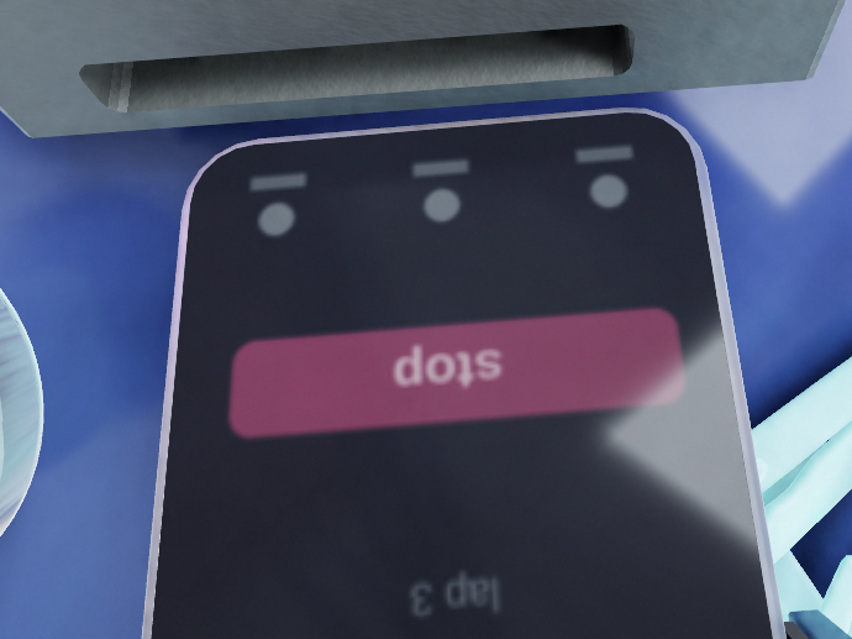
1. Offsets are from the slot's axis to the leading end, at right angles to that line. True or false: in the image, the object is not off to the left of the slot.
True
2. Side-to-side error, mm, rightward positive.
12.3 mm
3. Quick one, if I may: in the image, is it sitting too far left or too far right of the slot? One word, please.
right
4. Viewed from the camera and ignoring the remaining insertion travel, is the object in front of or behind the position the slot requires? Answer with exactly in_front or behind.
behind
